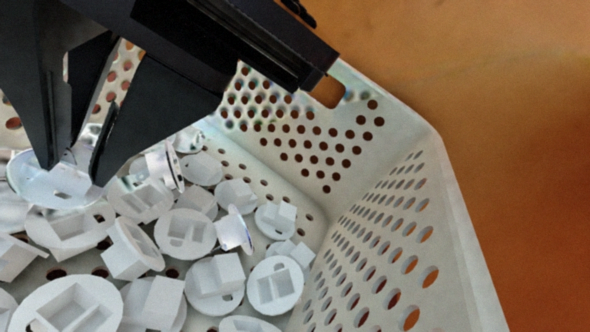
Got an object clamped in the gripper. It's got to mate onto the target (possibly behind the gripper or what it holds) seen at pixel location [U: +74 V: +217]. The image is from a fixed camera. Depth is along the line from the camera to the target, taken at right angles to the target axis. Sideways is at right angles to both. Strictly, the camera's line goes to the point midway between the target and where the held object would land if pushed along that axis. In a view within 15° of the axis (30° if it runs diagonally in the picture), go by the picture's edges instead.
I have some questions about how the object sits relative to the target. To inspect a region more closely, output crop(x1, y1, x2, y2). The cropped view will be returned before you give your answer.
crop(0, 80, 210, 290)
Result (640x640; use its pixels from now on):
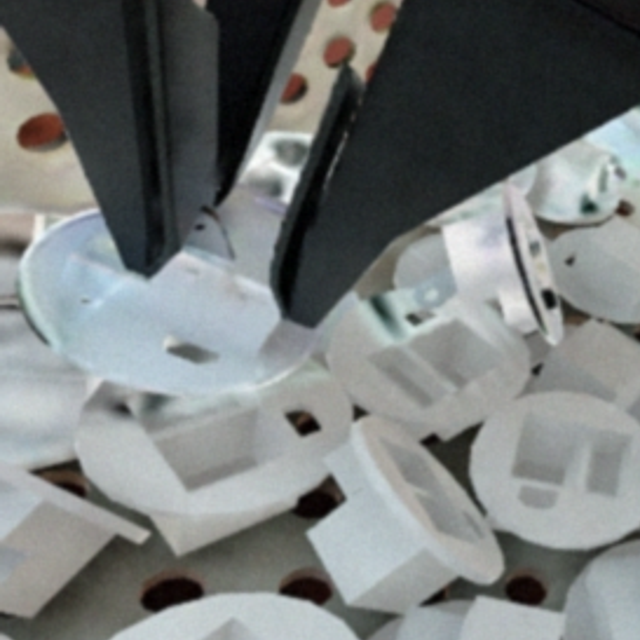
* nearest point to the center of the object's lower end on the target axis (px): (240, 324)
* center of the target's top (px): (226, 420)
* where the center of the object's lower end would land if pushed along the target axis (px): (173, 403)
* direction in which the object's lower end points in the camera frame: [-0.65, 0.65, 0.39]
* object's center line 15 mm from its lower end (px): (219, 231)
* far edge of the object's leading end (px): (196, 221)
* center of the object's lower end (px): (182, 304)
